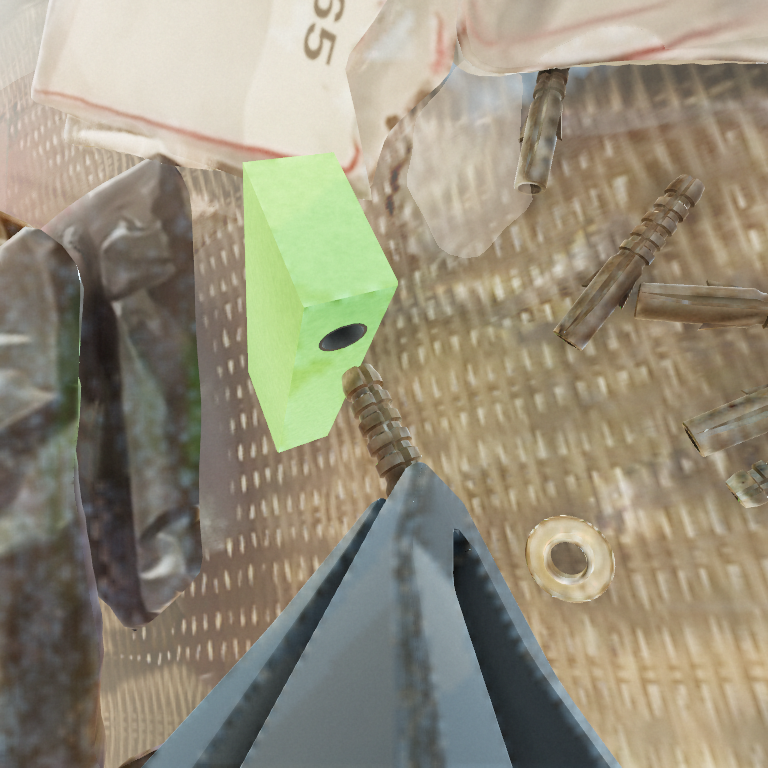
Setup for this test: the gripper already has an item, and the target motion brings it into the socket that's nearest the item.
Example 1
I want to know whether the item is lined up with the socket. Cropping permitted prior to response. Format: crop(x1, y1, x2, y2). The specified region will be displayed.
crop(230, 300, 480, 550)
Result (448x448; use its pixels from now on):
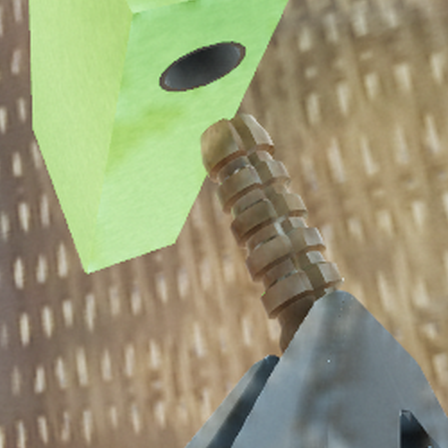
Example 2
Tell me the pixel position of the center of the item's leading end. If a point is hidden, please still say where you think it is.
(225, 128)
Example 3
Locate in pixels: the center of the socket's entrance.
(202, 67)
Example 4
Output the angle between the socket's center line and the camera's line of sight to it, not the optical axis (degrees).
67°
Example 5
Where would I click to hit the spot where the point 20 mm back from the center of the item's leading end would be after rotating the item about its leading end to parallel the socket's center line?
(290, 276)
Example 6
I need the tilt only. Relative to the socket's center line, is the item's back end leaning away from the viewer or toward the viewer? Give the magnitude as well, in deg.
Toward, 6°
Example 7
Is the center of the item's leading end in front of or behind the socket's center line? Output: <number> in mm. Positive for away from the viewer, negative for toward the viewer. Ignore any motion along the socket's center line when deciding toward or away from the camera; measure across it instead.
3.0
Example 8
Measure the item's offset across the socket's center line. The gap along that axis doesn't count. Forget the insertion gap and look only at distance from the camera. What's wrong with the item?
Too far from the camera.
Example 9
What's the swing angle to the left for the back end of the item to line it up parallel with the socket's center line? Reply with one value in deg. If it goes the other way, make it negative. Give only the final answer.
2
